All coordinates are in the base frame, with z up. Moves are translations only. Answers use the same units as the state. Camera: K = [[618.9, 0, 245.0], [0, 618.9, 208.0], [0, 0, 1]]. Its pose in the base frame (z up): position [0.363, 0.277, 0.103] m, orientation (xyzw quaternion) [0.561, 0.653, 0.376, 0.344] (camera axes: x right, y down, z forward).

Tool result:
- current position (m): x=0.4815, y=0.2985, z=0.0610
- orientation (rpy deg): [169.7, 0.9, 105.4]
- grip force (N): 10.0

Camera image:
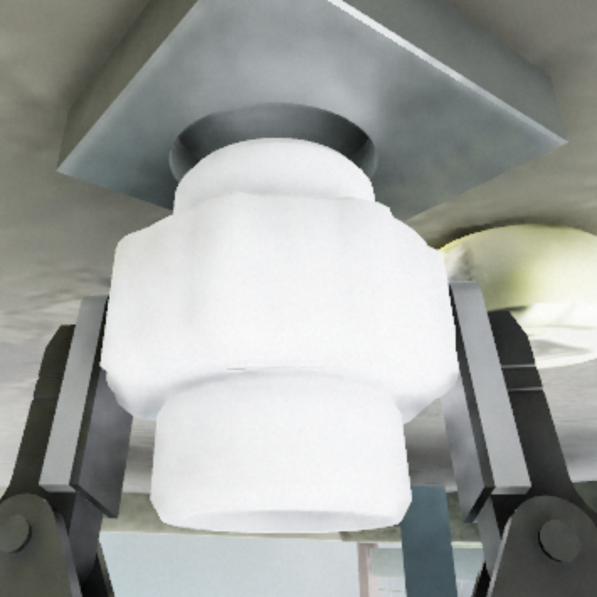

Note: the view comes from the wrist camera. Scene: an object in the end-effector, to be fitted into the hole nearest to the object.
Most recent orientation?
[169.7, 0.9, 105.4]
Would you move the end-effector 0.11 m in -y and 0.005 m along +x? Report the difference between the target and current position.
x=0.0050, y=-0.1100, z=0.0000
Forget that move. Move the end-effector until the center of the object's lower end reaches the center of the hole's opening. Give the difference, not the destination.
x=-0.0042, y=-0.0010, z=-0.0041
